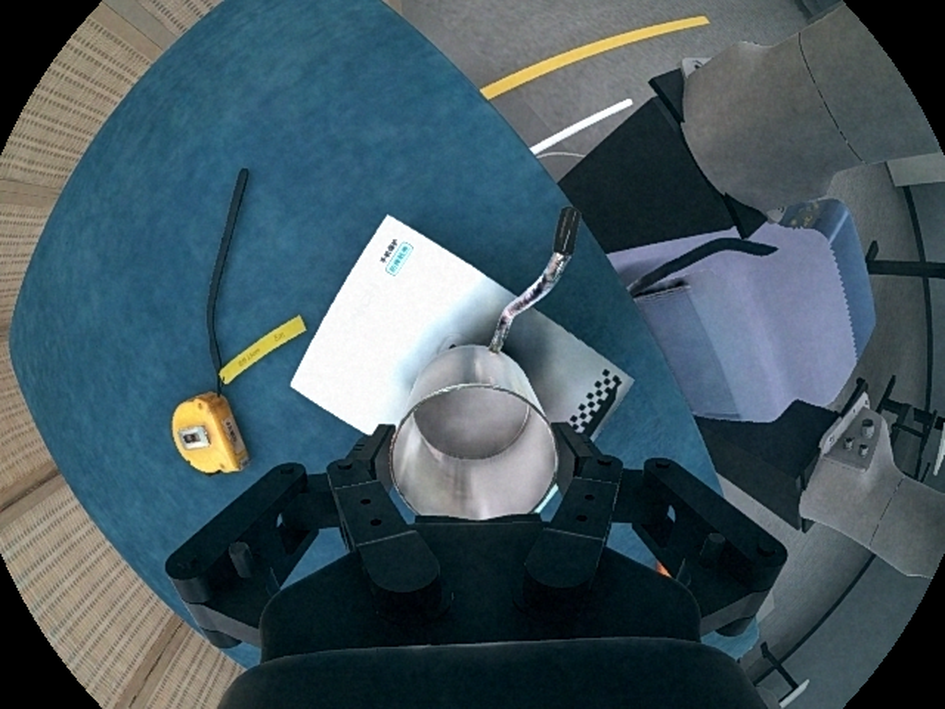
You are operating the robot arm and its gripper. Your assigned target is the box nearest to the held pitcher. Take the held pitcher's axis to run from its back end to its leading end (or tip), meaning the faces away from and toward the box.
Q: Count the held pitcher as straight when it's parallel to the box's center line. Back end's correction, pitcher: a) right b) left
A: a
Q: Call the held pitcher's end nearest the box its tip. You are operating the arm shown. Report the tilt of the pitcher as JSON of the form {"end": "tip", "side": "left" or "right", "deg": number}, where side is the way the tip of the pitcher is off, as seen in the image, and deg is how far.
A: {"end": "tip", "side": "right", "deg": 3.5}
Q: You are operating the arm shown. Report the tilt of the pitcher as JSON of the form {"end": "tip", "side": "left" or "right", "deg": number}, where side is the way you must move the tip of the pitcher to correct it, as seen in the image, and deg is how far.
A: {"end": "tip", "side": "left", "deg": 3.5}
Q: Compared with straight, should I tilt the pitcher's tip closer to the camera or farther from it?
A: Closer to the camera.
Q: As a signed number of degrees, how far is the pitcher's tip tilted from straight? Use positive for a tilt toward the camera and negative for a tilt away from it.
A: -1.7°
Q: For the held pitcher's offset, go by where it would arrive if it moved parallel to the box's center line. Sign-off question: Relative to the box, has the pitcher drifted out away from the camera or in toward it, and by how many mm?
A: Out away from the camera, 10.9 mm
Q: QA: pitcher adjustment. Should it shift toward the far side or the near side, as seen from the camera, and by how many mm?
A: Near side, 10.9 mm
